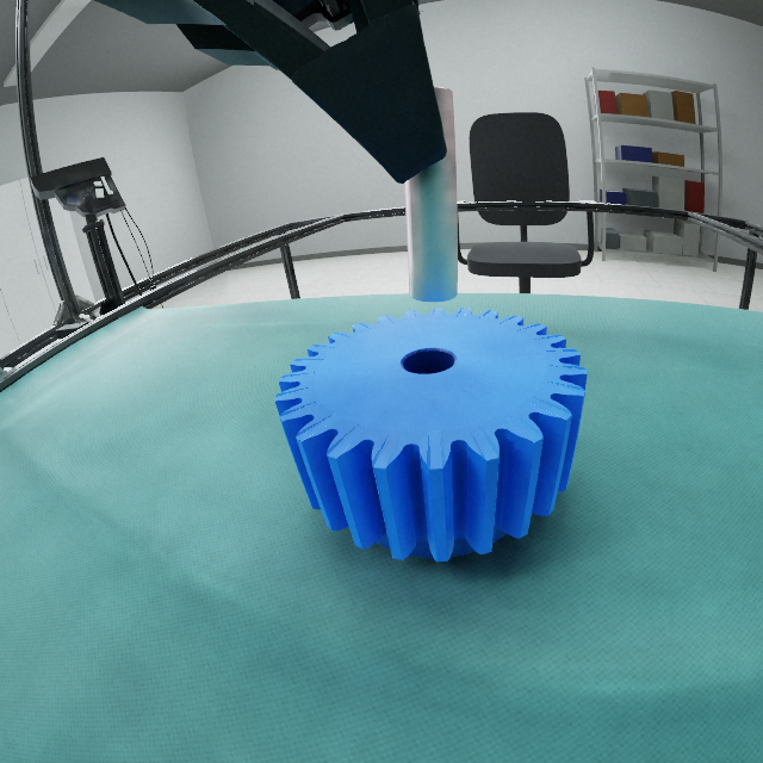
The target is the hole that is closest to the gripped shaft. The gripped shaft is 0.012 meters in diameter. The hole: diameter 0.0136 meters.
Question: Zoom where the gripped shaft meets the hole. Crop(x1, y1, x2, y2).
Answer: crop(230, 130, 550, 450)
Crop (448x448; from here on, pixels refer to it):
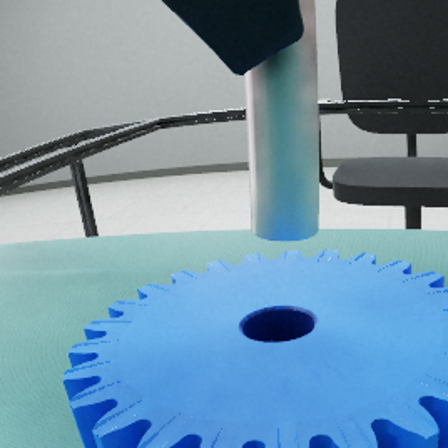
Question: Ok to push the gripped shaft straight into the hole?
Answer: No. Swing the gripped shaft's tail end 5° left, pivoting on its bottom. Shift the gripped shaft 2.8 mm left and 3.3 mm towards the camera. Then slide it straight in.
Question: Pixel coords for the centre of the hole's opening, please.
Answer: [278, 322]
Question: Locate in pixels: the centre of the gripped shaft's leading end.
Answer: [285, 231]
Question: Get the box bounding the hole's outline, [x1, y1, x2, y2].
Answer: [241, 306, 314, 340]
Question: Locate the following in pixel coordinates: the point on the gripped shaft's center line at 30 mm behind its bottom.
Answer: [280, 61]
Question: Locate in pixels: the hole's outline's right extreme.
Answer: [314, 319]
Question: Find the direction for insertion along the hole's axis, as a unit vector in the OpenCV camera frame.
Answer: [0.14, 0.86, 0.49]
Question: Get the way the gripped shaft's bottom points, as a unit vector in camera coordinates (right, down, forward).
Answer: [0.06, 0.86, 0.51]
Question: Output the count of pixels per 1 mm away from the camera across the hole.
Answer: 2.5
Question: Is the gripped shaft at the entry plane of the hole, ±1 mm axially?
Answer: no
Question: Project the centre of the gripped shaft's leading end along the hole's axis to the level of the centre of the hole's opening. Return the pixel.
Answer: [292, 313]
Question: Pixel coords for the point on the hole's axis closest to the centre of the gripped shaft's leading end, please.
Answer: [269, 238]
